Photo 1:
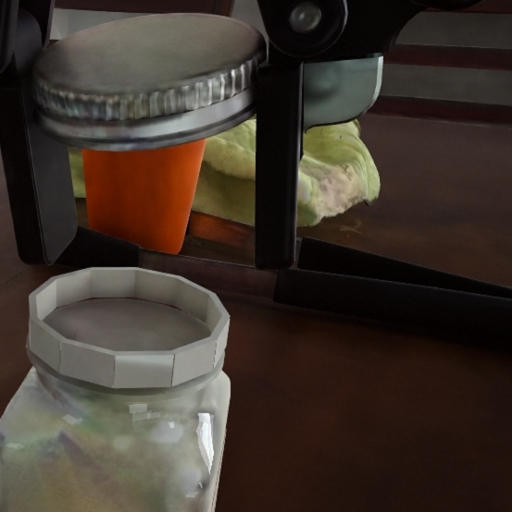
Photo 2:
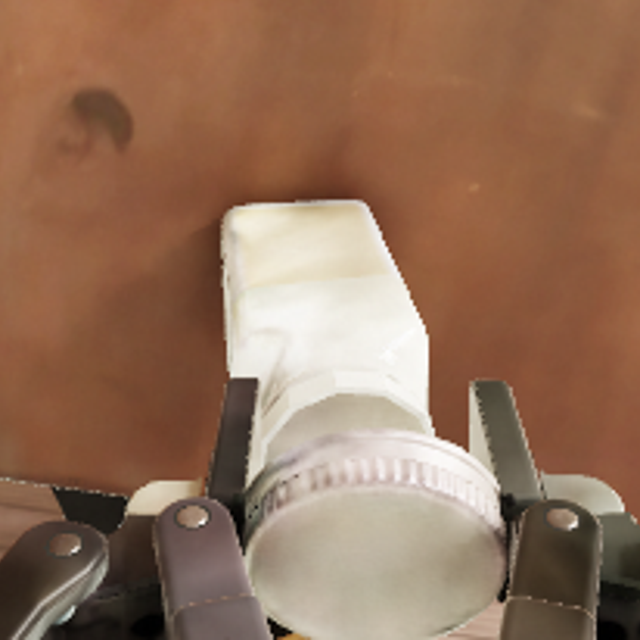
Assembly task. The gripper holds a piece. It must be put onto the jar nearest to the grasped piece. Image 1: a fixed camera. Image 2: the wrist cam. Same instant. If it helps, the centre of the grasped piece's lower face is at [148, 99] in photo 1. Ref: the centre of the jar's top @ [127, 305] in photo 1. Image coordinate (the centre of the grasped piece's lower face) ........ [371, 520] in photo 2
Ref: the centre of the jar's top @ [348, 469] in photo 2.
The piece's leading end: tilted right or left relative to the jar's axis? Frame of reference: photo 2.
right
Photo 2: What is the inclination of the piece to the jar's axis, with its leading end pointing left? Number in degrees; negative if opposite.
-9
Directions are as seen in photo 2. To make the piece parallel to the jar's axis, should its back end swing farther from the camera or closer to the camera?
closer
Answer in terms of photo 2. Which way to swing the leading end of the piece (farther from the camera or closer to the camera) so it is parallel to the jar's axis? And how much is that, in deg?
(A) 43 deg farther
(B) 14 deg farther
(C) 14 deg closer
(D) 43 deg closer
B
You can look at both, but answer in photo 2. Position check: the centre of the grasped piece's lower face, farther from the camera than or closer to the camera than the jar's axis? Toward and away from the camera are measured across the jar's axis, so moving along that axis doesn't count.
closer
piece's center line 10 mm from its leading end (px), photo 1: [143, 48]
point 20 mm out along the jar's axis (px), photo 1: [133, 205]
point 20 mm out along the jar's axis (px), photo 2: [364, 532]
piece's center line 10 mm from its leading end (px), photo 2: [375, 571]
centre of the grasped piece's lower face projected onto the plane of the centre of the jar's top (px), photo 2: [341, 405]
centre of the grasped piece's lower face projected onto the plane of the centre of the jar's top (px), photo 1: [136, 274]
